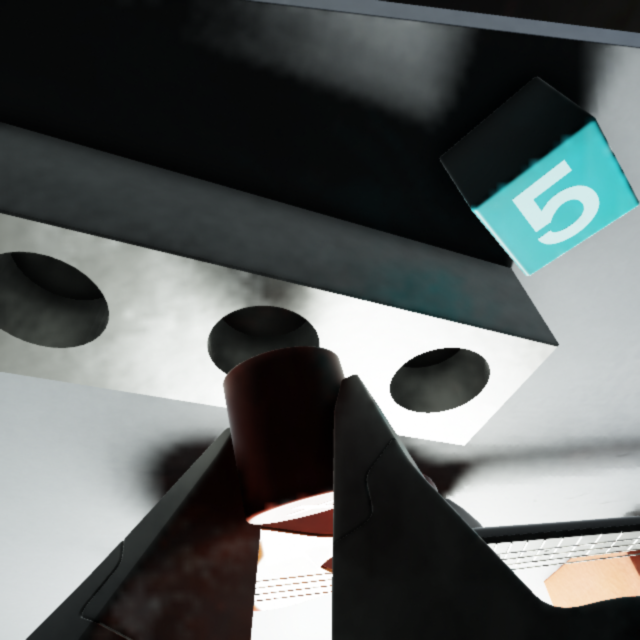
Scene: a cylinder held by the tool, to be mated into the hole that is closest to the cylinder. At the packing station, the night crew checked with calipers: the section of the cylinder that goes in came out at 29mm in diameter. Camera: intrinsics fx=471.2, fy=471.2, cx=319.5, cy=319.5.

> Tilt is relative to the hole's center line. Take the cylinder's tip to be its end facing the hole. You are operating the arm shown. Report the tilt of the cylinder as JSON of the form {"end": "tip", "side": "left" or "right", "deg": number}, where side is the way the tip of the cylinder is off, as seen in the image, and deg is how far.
{"end": "tip", "side": "left", "deg": 11.7}
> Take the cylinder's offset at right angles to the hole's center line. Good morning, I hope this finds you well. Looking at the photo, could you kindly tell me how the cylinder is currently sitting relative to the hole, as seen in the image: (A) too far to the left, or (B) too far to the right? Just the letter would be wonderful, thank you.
B
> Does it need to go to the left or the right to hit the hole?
left
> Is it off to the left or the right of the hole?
right
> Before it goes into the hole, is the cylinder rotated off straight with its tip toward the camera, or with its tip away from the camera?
It's rotated with its tip toward the camera.
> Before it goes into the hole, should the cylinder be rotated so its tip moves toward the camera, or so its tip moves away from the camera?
It should be rotated so its tip moves away from the camera.
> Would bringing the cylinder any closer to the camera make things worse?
Yes
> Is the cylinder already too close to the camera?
Yes
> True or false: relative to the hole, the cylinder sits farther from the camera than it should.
False
